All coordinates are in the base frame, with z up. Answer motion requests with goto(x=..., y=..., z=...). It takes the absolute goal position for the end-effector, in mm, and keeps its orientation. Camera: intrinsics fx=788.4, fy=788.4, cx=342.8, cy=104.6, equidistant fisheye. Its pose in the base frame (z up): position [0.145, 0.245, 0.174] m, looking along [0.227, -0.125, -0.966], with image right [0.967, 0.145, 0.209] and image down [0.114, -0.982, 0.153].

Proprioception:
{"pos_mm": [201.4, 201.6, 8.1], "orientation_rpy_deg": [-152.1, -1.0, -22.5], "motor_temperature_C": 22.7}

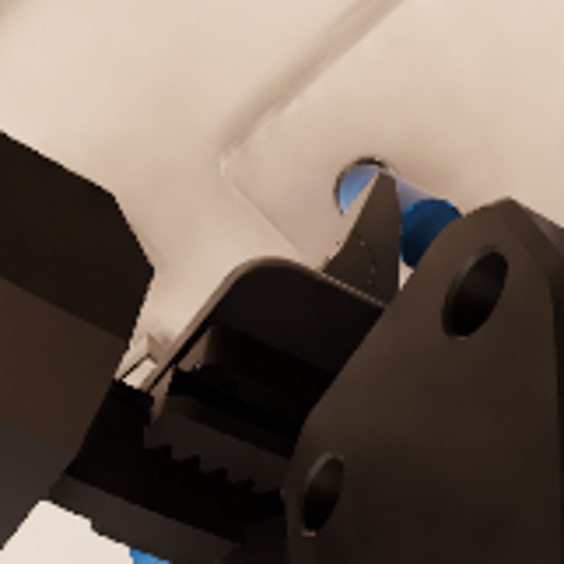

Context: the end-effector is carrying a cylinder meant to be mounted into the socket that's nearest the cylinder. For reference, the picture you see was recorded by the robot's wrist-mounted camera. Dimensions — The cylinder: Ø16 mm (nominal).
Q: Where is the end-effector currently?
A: [201.4, 201.6, 8.1]
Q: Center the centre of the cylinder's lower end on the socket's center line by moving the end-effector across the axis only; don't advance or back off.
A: goto(x=201.5, y=202.2, z=8.1)
